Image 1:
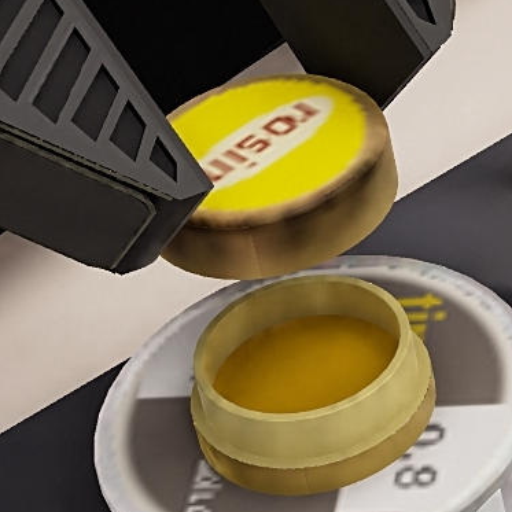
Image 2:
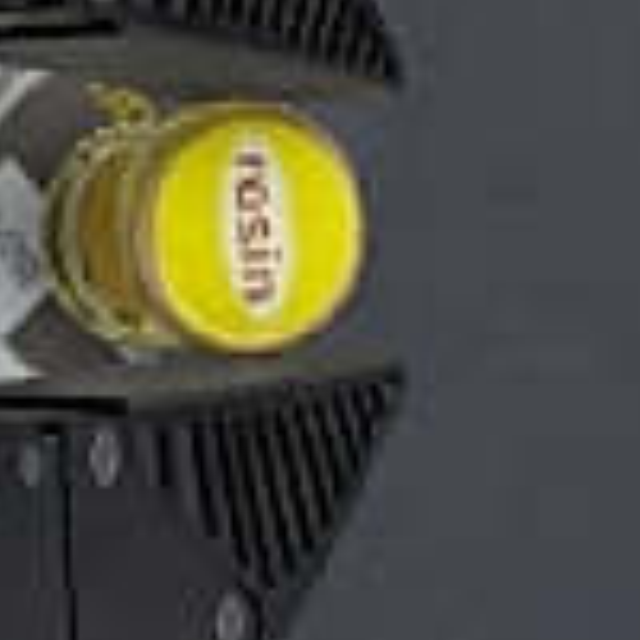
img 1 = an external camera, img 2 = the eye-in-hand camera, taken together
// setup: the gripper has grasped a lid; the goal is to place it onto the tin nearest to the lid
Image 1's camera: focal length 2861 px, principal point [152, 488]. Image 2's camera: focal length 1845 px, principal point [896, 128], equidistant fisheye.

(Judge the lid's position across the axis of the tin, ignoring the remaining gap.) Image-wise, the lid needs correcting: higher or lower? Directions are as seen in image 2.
Lower

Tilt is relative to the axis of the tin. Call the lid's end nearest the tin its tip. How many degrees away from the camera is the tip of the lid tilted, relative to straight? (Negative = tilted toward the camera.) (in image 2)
2°

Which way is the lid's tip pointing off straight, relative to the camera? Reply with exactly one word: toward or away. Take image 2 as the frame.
away

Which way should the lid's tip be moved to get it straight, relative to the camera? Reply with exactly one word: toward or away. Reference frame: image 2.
toward
